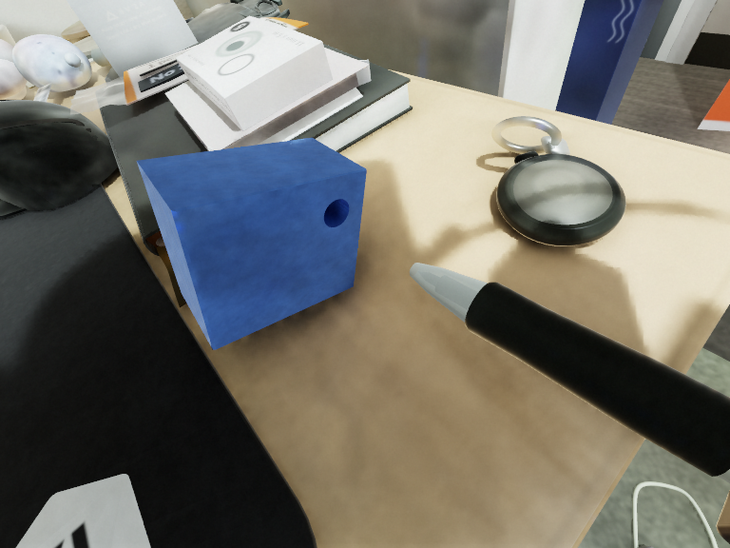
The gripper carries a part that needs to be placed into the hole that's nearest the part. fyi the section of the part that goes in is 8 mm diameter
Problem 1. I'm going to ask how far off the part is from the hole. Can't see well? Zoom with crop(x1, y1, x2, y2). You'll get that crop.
crop(290, 60, 600, 370)
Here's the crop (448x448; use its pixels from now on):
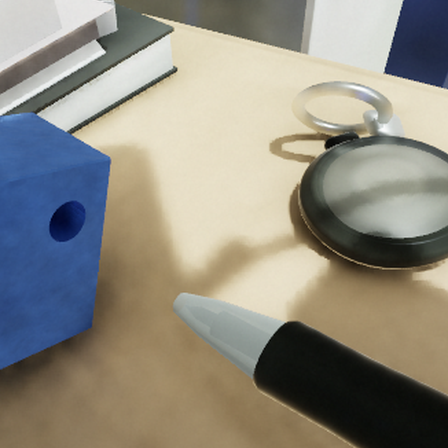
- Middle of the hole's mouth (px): (67, 221)
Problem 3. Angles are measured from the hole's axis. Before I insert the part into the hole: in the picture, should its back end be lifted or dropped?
Dropped
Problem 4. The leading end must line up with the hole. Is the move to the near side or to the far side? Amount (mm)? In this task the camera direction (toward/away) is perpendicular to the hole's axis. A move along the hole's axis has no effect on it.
1.5 mm to the near side
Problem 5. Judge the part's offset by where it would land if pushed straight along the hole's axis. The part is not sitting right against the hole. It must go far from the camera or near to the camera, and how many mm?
Near to the camera, by 1.5 mm.
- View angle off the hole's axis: 46 deg
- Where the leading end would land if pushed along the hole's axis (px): (73, 223)
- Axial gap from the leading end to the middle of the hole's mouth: 29.2 mm
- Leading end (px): (179, 302)
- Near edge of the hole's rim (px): (54, 212)
